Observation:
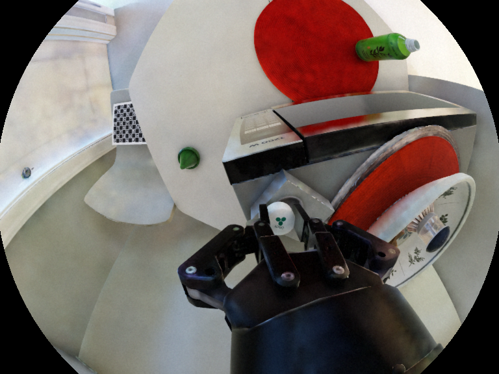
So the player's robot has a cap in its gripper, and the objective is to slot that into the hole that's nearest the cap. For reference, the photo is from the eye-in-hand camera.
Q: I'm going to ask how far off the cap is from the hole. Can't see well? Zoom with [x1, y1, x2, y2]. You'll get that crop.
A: [210, 160, 310, 260]
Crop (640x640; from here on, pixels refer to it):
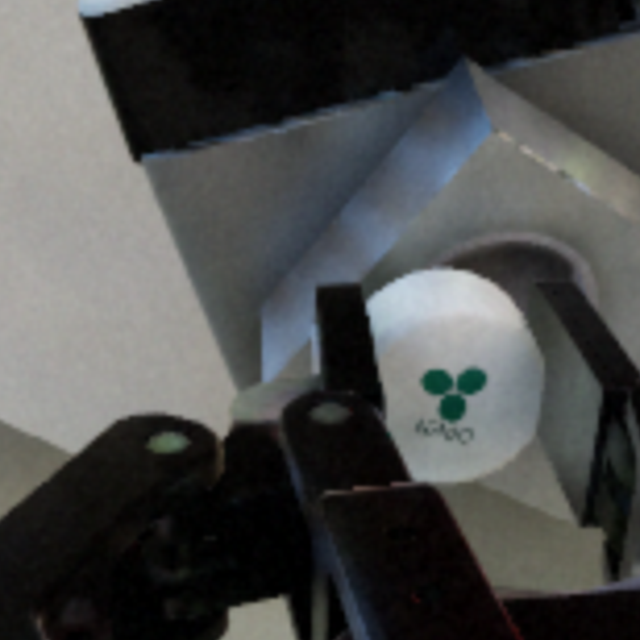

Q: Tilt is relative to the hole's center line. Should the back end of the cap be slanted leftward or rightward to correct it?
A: It should be slanted leftward.

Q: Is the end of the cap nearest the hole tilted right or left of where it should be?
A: left

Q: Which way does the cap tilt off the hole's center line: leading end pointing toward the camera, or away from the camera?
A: away

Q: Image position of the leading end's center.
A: (435,352)

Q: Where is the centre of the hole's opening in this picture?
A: (498,315)

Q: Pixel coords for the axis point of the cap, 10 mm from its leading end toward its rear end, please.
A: (445,380)

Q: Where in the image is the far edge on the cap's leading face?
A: (457,428)

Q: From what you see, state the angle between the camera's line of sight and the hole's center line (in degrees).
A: 41

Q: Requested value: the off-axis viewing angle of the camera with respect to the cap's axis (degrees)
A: 27

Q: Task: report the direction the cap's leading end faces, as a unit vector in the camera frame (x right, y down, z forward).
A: [-0.01, -0.28, 0.96]

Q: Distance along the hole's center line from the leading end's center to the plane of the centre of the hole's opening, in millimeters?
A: 8.8 mm
